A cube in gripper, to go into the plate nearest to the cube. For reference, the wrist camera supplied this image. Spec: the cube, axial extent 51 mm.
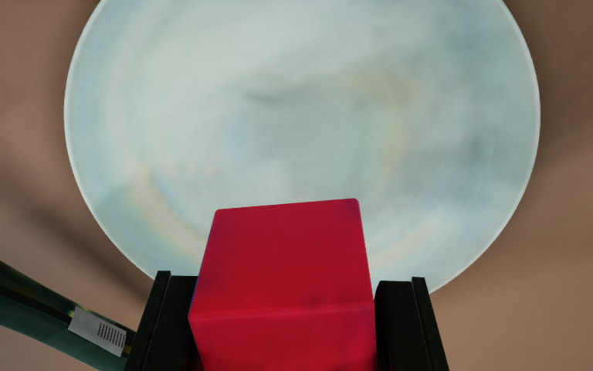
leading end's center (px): (293, 256)
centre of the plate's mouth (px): (300, 167)
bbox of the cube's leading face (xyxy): [214, 195, 363, 308]
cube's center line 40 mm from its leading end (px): (290, 343)
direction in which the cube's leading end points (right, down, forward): [0.02, -0.53, 0.85]
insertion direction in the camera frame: [0.02, -0.54, 0.84]
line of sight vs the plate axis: 31°
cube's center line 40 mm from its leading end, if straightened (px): (290, 344)
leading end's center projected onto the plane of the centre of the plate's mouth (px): (295, 208)

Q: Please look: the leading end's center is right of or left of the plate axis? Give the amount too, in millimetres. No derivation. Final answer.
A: left, 1.6 mm

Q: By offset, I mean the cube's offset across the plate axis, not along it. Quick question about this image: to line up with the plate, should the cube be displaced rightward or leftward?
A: It should be displaced rightward.

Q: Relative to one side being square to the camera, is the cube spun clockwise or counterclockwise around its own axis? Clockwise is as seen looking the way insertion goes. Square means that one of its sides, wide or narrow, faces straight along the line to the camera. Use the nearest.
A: counterclockwise

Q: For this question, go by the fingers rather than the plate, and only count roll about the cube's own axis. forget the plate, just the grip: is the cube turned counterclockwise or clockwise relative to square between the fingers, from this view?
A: counterclockwise

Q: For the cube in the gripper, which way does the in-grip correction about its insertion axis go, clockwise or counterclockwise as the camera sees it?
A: clockwise

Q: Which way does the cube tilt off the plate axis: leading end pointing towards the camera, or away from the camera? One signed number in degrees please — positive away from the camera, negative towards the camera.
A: 1

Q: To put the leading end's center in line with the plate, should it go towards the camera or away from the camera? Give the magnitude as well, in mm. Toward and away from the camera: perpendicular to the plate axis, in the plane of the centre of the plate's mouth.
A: towards, 20.3 mm

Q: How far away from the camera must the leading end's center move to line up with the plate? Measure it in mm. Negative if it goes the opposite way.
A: -20.3
